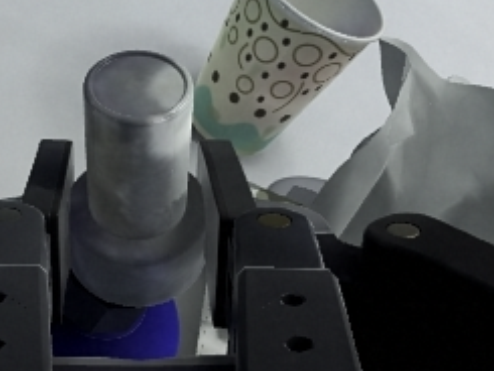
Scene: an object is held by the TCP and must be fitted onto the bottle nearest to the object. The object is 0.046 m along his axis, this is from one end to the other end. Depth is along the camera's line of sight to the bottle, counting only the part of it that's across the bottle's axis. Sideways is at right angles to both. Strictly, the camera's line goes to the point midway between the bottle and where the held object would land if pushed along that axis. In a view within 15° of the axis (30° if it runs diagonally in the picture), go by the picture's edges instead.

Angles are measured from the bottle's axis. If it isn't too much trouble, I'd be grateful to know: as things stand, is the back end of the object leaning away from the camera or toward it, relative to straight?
Toward
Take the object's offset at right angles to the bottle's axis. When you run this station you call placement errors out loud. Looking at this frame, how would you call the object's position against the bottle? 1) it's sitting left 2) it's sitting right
2
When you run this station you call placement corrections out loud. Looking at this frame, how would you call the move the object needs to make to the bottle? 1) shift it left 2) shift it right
1
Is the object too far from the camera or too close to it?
Too far from the camera, by 2 mm.
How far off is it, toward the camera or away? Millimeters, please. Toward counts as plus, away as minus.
-2 mm
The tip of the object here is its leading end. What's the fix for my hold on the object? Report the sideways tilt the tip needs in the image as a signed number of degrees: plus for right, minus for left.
-20°
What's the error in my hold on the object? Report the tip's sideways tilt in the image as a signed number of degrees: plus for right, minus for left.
20°
